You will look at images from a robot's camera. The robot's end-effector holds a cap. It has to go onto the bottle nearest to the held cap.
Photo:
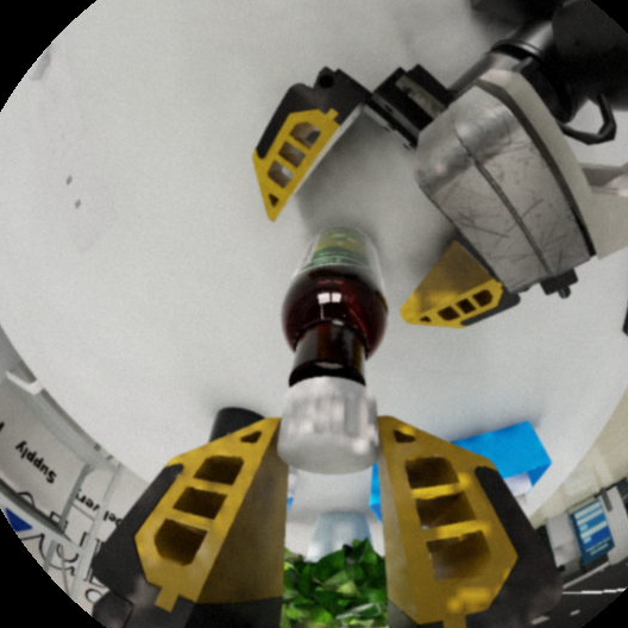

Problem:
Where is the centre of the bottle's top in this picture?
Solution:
[327, 387]

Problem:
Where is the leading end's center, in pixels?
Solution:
[330, 404]

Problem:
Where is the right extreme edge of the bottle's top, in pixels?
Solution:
[366, 390]

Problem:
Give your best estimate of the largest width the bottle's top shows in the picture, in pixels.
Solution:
78 px

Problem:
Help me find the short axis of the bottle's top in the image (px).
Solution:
51 px

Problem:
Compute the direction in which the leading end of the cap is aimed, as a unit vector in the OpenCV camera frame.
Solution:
[0.02, -0.61, 0.79]

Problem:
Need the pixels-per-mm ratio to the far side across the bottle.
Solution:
2.0

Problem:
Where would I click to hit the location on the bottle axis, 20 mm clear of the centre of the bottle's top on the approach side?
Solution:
[321, 439]

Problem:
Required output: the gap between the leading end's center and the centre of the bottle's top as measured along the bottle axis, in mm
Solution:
5 mm

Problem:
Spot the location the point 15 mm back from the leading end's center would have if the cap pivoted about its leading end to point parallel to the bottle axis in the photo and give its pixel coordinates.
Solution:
[327, 444]

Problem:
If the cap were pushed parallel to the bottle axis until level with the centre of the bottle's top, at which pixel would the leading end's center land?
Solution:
[331, 393]

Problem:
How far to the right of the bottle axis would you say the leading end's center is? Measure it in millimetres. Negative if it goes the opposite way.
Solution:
2

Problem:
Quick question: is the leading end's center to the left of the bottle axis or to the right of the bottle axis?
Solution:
Right

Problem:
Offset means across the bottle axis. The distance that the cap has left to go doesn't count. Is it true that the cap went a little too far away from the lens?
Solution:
Yes

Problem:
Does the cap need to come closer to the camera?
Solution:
Yes.

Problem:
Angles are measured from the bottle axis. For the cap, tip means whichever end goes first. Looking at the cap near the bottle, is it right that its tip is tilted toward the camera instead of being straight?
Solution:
Yes
